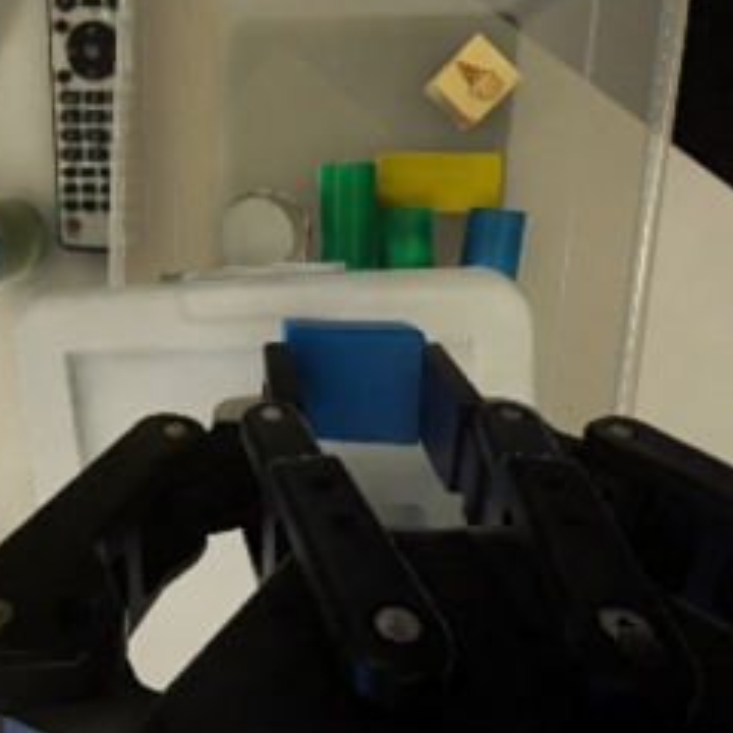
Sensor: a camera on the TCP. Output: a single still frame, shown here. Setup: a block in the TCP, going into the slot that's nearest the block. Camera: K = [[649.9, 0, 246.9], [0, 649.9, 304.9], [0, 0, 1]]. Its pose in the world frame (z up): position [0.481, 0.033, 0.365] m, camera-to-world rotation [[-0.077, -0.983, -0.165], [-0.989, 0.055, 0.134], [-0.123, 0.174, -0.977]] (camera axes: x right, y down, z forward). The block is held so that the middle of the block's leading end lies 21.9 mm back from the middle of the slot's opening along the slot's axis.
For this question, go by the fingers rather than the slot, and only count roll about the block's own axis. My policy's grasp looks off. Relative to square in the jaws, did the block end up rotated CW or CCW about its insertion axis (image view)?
CW
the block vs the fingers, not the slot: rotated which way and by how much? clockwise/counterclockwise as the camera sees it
clockwise, 7.2°
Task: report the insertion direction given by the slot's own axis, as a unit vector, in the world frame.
[-1.00, 0.09, 0.00]
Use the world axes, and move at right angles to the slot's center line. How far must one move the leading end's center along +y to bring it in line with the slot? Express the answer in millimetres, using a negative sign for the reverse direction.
-6
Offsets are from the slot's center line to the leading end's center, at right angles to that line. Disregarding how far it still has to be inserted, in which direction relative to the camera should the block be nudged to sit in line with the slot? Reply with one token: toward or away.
toward
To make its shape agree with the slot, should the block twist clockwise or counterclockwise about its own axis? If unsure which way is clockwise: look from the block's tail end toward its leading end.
Counterclockwise
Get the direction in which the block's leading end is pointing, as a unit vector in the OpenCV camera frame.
[-0.02, 0.99, 0.14]
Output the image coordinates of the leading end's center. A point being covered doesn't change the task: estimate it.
(344, 432)
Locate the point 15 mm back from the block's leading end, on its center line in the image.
(347, 378)
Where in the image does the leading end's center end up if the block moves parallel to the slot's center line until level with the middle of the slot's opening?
(341, 508)
